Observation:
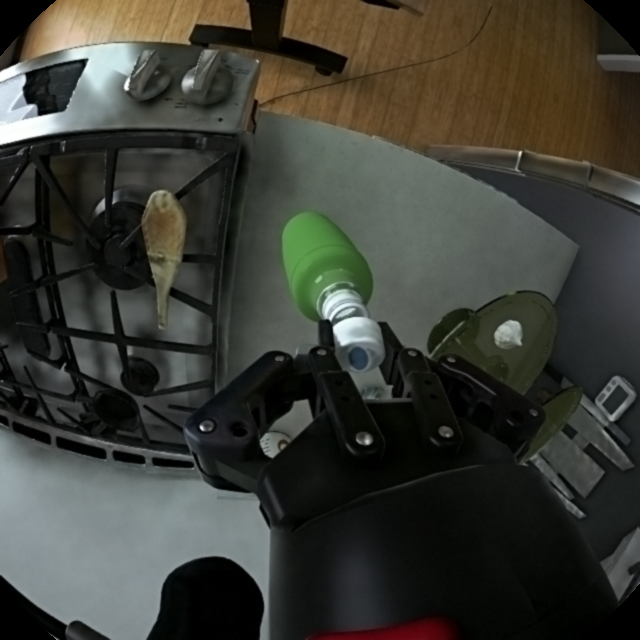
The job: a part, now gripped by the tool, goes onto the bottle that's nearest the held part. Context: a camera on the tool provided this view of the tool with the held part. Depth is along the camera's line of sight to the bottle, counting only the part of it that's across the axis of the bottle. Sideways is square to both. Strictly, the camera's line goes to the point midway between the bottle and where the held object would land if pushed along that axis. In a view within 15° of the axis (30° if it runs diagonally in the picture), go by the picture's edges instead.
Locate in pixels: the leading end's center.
(355, 335)
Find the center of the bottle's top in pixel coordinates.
(350, 323)
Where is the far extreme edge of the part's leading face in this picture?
(363, 350)
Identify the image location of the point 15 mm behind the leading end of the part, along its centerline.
(358, 356)
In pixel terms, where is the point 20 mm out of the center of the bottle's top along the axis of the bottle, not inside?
(359, 342)
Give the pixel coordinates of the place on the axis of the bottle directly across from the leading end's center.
(357, 337)
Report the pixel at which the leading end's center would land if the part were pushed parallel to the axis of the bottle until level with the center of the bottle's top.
(348, 321)
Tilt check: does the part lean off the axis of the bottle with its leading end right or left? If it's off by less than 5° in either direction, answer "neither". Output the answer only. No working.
Right
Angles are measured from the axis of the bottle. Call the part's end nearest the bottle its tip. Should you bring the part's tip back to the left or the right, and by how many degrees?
The left, 12°
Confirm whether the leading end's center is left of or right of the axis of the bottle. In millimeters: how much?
Left, 0.6 mm
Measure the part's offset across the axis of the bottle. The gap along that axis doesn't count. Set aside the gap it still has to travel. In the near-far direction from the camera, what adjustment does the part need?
Move it farther from the camera.
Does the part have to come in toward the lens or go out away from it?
out
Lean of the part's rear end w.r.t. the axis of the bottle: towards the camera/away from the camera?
Away
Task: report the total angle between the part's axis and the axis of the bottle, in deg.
14°
